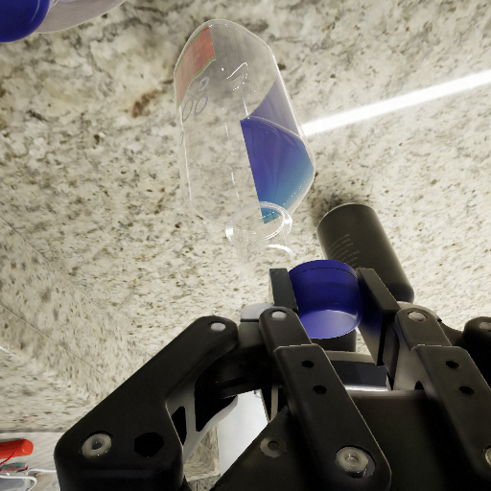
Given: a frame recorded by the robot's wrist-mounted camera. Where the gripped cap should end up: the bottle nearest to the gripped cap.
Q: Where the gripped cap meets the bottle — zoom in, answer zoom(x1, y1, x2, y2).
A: zoom(230, 180, 440, 390)
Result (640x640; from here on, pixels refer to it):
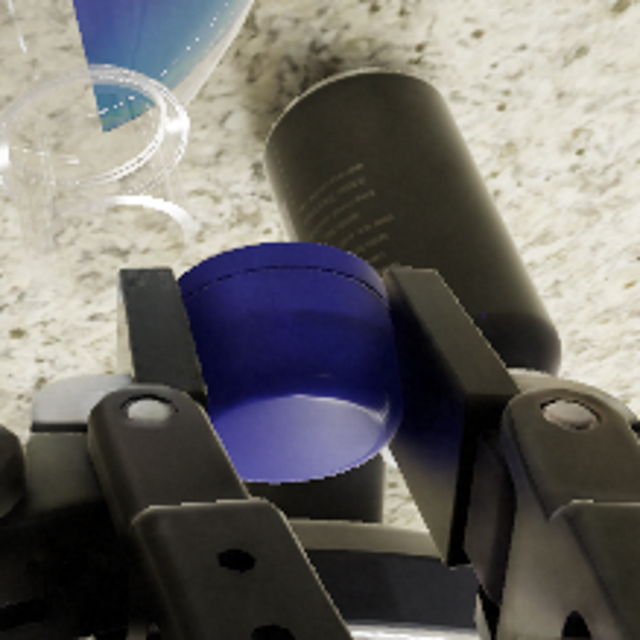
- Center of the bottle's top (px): (112, 251)
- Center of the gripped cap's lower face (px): (271, 306)
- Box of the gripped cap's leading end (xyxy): [160, 239, 385, 365]
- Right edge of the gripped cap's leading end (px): (385, 292)
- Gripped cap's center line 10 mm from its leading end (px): (280, 371)
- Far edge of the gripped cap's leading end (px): (282, 364)
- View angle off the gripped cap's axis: 56 degrees
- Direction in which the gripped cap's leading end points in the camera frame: [0.00, -0.78, 0.63]
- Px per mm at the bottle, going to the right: 6.8
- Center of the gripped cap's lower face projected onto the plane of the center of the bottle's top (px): (240, 206)
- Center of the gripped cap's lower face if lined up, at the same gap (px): (134, 352)

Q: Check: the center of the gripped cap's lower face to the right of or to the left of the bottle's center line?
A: Right

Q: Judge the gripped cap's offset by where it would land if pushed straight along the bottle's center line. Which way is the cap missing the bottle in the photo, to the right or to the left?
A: It's missing it to the right.

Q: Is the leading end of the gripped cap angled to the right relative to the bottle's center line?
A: Yes

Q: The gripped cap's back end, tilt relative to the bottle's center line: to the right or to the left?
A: Left

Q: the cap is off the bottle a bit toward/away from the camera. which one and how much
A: toward, 2.7 mm

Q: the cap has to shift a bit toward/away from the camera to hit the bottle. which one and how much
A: away, 2.7 mm
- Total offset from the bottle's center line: 1.97 cm
